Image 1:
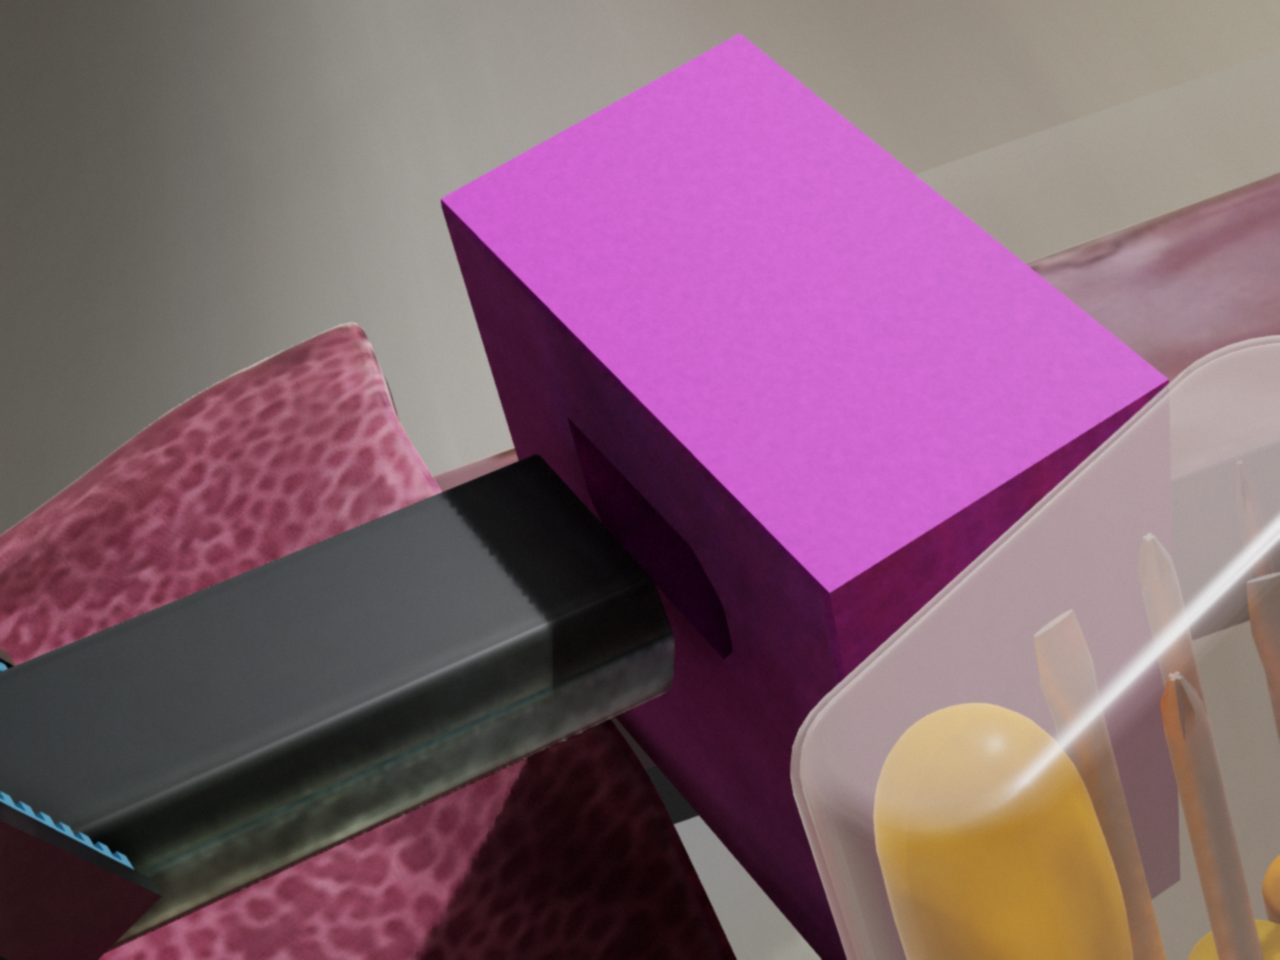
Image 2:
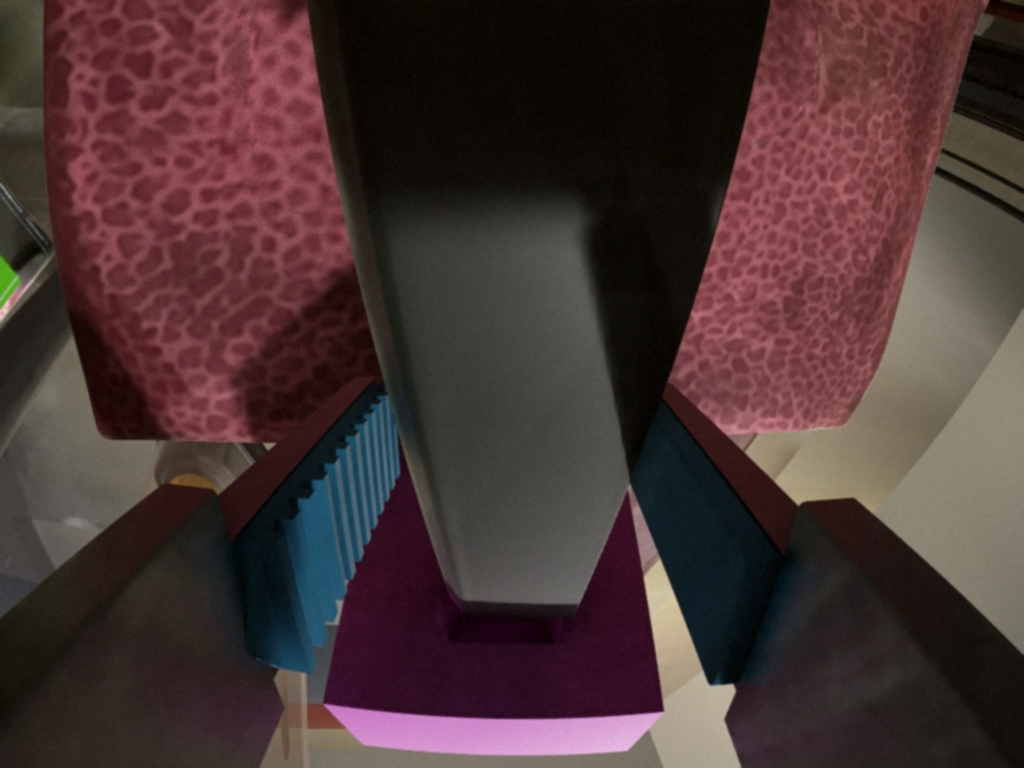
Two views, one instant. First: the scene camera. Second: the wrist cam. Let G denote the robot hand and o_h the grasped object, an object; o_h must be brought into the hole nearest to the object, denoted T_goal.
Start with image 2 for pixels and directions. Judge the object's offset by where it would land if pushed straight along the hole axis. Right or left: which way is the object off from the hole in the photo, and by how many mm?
Right, 4 mm
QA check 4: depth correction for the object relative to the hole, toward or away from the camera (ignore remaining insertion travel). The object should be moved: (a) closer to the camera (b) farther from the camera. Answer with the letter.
a
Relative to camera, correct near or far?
Near
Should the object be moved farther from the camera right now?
No
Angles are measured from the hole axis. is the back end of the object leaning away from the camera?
no
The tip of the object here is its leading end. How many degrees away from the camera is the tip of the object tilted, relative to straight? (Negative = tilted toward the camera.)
11.9°
